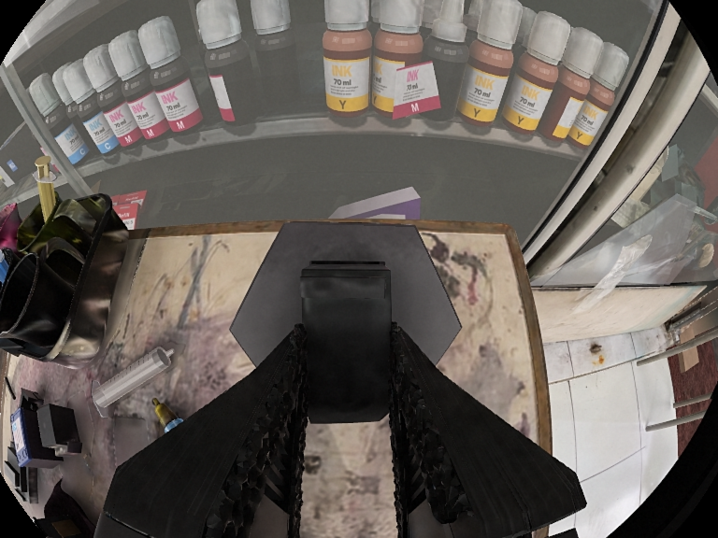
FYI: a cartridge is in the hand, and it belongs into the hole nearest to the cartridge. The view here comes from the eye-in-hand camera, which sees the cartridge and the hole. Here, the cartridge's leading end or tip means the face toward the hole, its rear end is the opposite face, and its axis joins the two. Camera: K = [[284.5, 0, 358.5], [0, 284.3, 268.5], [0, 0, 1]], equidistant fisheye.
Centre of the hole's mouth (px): [348, 332]
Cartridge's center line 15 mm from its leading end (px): [348, 350]

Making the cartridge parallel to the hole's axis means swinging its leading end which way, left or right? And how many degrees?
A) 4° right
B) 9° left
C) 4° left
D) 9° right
C
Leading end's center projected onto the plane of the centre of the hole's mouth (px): [348, 332]

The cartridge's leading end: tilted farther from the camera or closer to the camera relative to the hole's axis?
Farther
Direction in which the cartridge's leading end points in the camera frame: [-0.01, -0.09, 1.00]

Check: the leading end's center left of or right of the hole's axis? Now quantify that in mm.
0.0 mm
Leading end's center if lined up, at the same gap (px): [349, 336]

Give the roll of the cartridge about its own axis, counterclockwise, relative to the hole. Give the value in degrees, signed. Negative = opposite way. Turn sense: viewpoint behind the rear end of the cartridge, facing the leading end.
1
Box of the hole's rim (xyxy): [309, 260, 385, 391]
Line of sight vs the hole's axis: 23°
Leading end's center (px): [349, 336]
